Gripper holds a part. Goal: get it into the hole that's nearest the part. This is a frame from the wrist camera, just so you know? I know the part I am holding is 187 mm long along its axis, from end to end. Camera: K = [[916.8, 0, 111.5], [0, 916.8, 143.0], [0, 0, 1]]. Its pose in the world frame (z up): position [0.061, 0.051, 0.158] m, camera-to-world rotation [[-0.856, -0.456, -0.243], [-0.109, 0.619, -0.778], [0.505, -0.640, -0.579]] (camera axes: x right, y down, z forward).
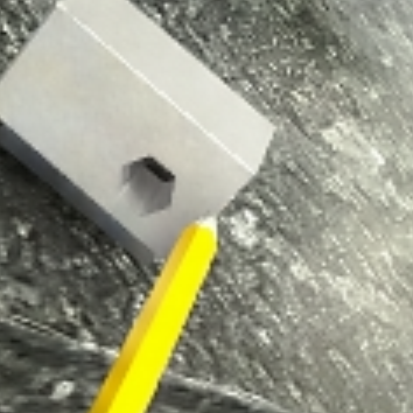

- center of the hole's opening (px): (145, 186)
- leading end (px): (211, 214)
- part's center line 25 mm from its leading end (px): (180, 280)
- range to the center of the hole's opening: 19.3 cm
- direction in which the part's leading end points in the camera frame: [0.32, -0.41, 0.85]
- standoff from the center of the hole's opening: 2.0 mm
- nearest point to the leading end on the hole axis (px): (142, 189)
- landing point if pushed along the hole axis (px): (213, 211)
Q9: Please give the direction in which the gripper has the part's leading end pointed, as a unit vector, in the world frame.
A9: [-0.30, -0.95, -0.07]
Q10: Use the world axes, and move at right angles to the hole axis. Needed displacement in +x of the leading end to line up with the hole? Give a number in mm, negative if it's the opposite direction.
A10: +13.7
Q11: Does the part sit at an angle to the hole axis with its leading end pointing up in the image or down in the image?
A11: up
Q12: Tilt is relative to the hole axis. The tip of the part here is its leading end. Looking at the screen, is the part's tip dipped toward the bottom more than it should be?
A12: No
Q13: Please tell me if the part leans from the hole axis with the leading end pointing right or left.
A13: right
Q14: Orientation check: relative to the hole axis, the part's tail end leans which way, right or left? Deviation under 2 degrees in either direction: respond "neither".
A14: left
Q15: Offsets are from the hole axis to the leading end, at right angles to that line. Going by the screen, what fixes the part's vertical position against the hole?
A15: Bring it higher
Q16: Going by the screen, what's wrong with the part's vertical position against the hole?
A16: It's low
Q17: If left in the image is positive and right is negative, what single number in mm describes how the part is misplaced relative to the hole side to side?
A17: -14.6 mm
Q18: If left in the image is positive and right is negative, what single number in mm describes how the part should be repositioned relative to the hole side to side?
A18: +14.6 mm
